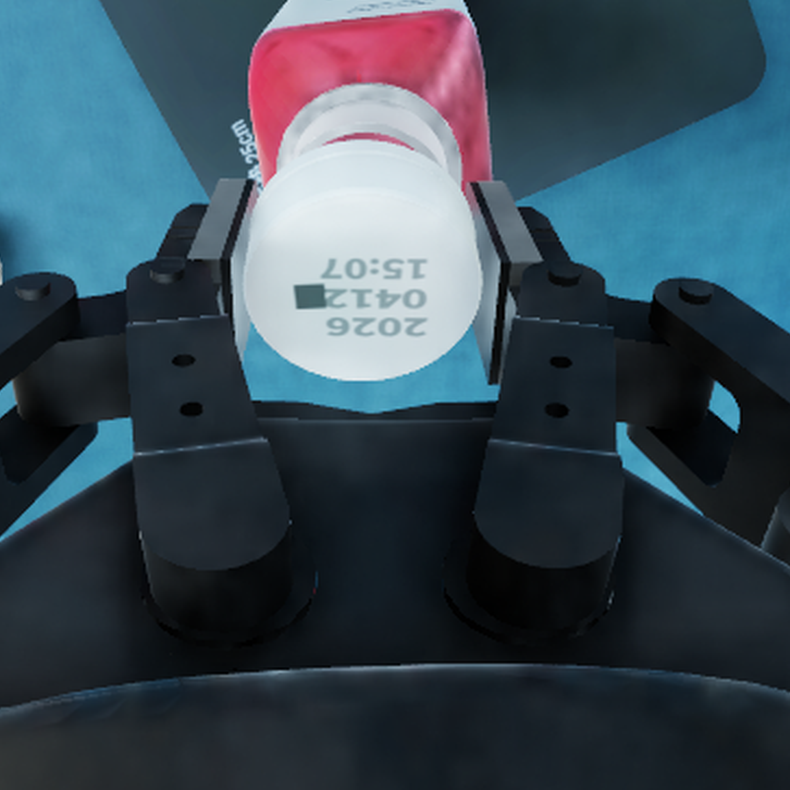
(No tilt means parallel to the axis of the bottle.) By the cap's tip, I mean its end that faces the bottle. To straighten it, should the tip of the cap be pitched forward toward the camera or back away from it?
The tip should be pitched back away from the camera.
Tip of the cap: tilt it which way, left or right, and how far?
4° to the right
